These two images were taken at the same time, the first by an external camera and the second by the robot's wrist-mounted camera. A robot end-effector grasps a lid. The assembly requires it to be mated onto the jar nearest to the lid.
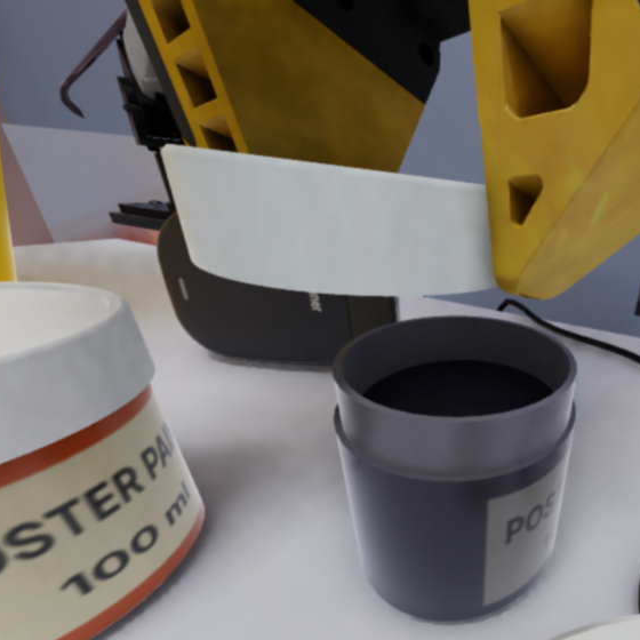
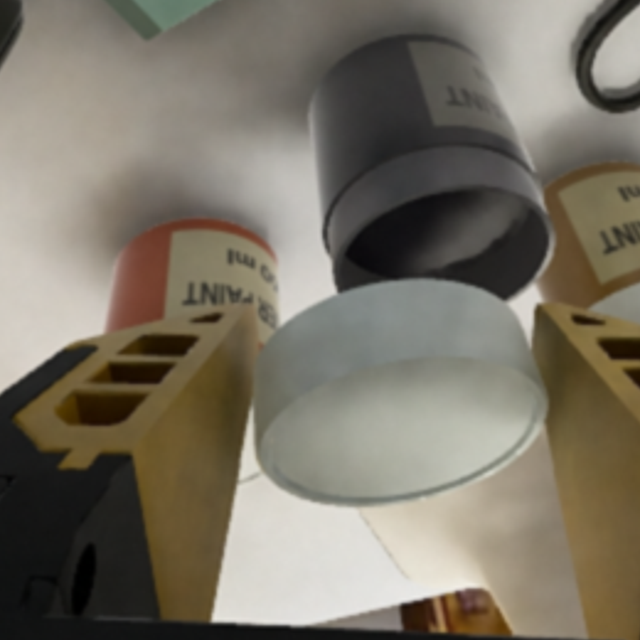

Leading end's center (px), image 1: (381, 259)
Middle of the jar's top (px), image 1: (462, 354)
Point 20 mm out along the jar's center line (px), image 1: (462, 257)
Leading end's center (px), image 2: (390, 363)
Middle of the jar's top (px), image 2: (444, 263)
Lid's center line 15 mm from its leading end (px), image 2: (404, 439)
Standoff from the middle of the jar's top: 17.7 mm
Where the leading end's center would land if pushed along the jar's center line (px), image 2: (376, 288)
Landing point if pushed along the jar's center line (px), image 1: (389, 343)
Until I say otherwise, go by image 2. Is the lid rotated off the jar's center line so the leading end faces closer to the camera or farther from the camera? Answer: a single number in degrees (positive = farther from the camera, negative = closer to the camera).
1.8
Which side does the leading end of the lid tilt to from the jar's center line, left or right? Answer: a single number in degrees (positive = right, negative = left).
-0.5
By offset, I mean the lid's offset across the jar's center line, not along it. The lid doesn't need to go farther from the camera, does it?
No, it doesn't.
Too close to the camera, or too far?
Too far.
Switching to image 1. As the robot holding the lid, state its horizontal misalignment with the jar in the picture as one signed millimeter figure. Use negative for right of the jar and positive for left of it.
+14.6 mm
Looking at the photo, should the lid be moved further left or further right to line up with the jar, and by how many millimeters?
Further right, 14.6 mm
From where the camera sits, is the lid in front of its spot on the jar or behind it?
behind
